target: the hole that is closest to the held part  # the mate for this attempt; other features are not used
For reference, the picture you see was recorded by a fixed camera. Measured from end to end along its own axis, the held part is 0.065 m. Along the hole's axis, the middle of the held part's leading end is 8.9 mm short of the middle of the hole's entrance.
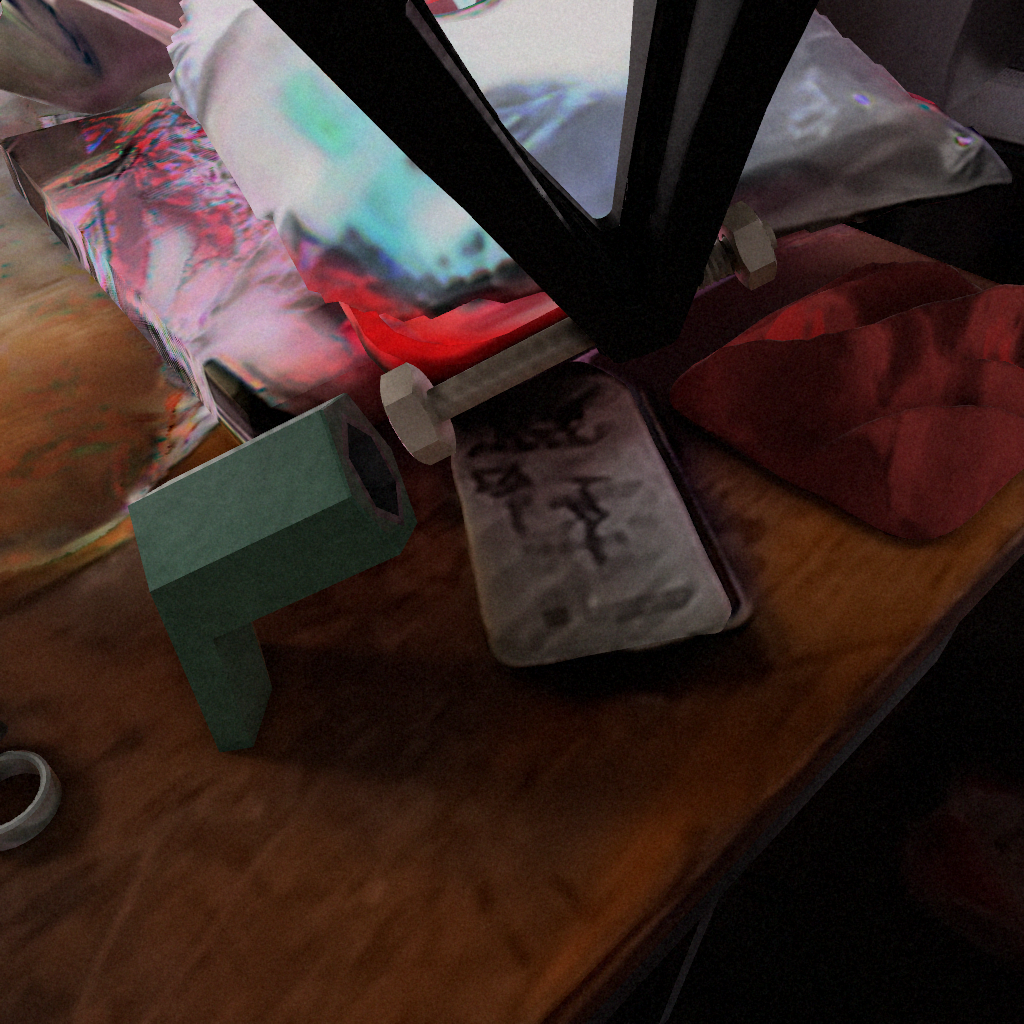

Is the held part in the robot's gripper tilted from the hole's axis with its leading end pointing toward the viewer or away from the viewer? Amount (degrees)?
1 deg toward
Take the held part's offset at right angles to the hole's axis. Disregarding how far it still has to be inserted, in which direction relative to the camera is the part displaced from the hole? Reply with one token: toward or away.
toward
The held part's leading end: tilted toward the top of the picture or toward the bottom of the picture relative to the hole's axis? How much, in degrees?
1 deg down
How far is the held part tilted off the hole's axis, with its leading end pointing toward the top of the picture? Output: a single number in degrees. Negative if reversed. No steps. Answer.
-1
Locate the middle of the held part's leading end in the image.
[402, 423]
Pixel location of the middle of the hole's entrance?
[373, 470]
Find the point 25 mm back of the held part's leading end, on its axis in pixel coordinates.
[535, 354]
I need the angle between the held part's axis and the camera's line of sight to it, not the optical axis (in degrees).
76
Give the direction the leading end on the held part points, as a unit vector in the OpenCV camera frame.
[-0.89, 0.43, 0.18]
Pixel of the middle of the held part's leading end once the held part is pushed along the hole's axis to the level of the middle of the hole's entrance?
[356, 445]
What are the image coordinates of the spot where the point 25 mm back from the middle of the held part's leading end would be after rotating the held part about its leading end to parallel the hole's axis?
[536, 357]
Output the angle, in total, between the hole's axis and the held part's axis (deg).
2
